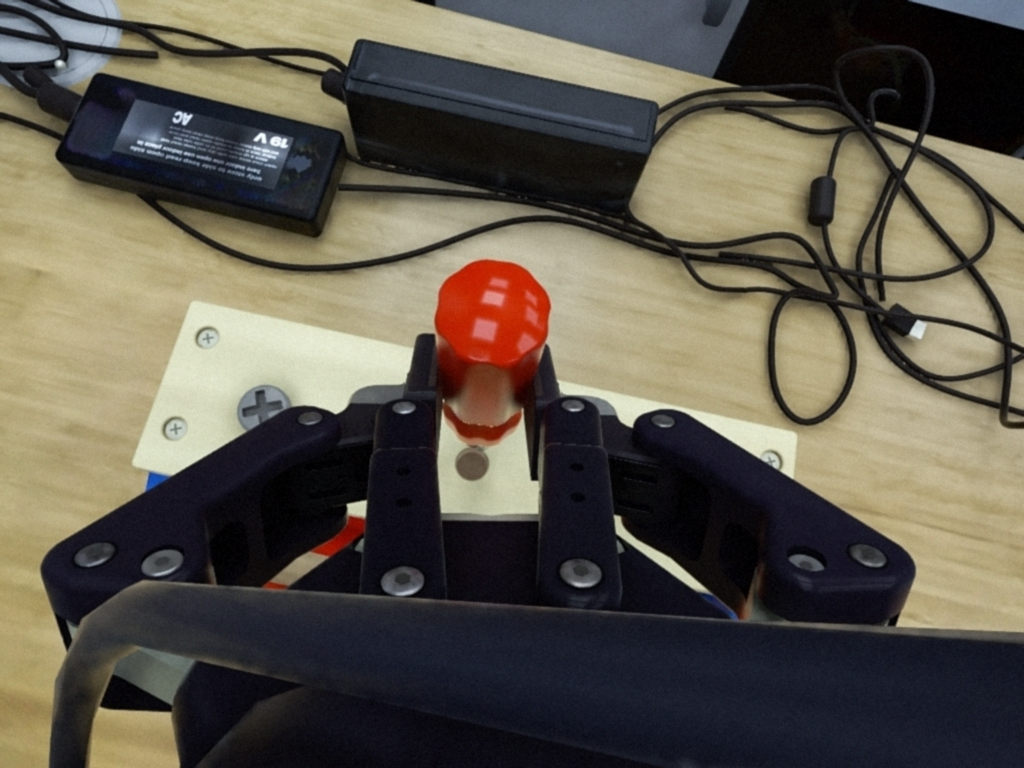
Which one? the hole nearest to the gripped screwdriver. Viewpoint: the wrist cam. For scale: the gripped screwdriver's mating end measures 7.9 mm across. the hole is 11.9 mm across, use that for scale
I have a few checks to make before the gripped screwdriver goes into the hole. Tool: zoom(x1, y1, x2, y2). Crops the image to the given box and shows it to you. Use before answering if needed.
zoom(410, 390, 520, 500)
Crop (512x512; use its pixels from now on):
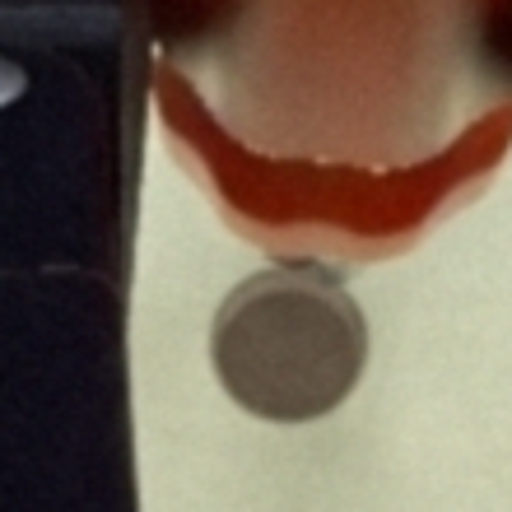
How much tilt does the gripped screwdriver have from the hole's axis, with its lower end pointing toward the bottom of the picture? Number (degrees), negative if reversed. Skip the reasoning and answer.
1
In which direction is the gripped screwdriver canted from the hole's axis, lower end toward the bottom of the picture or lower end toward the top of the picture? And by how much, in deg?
Down, 1°
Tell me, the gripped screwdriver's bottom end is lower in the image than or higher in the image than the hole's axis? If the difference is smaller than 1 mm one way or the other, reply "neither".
Higher
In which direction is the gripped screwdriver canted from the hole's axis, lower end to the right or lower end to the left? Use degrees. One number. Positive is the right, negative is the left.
0
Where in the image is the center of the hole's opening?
x=288, y=343
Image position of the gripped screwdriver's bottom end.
x=320, y=253
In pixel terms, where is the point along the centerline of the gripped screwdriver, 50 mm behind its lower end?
x=337, y=94
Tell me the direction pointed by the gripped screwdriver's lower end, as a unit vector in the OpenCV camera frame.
[-0.07, 0.30, 0.95]
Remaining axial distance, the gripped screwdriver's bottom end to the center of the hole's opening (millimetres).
Unclear when looking along the axis: about 0 to 20 mm. A side view would settle it.
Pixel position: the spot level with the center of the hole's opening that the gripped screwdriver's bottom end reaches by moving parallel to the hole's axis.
x=320, y=259
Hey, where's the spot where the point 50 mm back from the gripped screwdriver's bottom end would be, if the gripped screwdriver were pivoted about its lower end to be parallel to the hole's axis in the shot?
x=338, y=108
